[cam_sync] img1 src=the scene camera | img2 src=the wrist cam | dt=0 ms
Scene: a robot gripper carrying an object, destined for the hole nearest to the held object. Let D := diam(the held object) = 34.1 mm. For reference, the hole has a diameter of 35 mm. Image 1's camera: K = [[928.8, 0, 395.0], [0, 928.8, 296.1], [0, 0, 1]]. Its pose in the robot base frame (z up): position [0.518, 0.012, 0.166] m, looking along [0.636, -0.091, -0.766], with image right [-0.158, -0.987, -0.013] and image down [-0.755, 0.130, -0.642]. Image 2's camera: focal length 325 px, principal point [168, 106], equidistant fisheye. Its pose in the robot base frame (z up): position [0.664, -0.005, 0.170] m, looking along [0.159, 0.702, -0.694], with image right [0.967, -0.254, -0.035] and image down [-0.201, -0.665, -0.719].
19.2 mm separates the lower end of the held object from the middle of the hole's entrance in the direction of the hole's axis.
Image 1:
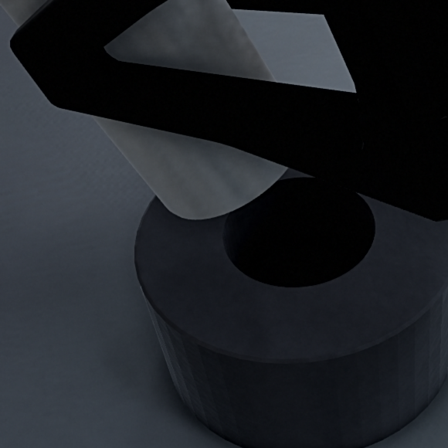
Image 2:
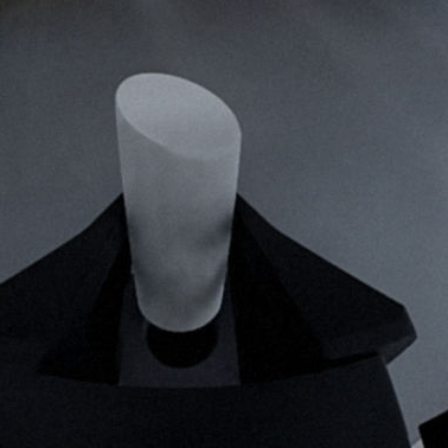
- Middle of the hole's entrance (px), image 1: [299, 229]
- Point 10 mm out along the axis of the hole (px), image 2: [180, 329]
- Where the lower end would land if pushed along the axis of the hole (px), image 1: [246, 226]
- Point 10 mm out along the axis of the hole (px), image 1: [295, 197]
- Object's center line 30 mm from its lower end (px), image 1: [154, 51]

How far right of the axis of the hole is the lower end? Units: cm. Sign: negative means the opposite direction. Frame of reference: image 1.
-1.2
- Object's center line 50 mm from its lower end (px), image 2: [179, 207]
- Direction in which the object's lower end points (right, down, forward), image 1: [0.40, 0.63, 0.67]
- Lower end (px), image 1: [234, 164]
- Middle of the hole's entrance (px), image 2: [180, 331]
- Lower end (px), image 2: [179, 298]

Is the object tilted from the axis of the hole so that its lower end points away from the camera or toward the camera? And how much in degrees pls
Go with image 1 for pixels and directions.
Toward, 8 degrees

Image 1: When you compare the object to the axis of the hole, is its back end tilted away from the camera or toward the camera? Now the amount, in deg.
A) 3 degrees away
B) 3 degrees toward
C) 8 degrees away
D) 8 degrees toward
C
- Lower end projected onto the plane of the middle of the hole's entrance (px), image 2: [179, 307]

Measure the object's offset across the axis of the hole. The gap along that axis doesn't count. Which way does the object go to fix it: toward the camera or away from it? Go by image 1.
Toward the camera, 3 mm.

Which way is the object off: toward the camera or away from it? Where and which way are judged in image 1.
Away from the camera, 3 mm.

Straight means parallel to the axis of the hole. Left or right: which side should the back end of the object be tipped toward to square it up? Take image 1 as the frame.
Right

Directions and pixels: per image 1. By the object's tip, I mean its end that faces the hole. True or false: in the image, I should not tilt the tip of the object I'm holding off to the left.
False
